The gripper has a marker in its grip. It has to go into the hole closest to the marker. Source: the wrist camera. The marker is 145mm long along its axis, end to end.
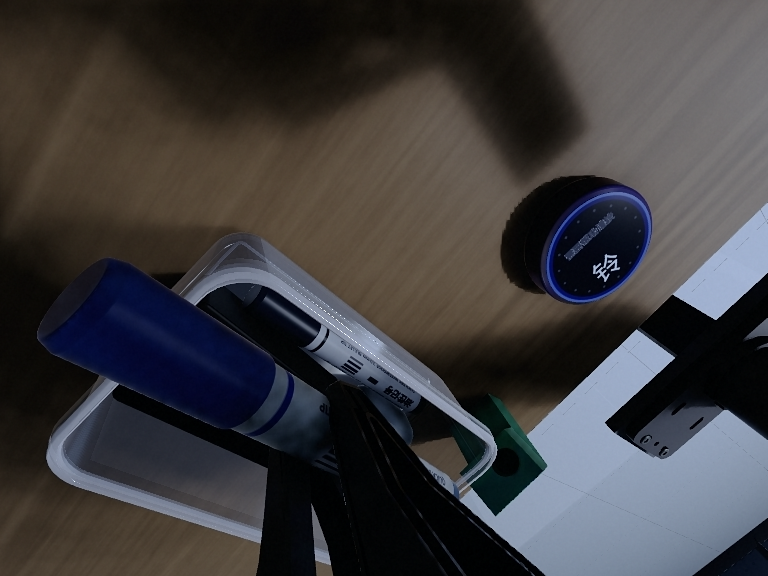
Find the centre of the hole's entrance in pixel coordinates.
(505, 462)
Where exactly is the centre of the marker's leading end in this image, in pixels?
(442, 498)
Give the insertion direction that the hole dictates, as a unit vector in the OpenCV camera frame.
[0.42, 0.24, 0.87]
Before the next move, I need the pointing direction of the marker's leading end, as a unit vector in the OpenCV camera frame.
[0.52, 0.55, 0.65]
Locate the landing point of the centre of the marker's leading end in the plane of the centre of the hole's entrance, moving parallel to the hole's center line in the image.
(500, 464)
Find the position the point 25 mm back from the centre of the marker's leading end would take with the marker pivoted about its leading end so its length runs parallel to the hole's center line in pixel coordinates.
(420, 512)
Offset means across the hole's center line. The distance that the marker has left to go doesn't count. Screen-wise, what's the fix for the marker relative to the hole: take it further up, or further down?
Take it further up on the screen.
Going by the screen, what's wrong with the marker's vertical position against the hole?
It's low
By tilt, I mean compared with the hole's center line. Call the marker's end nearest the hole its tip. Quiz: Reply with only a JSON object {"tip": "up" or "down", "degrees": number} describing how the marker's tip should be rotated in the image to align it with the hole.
{"tip": "up", "degrees": 20.9}
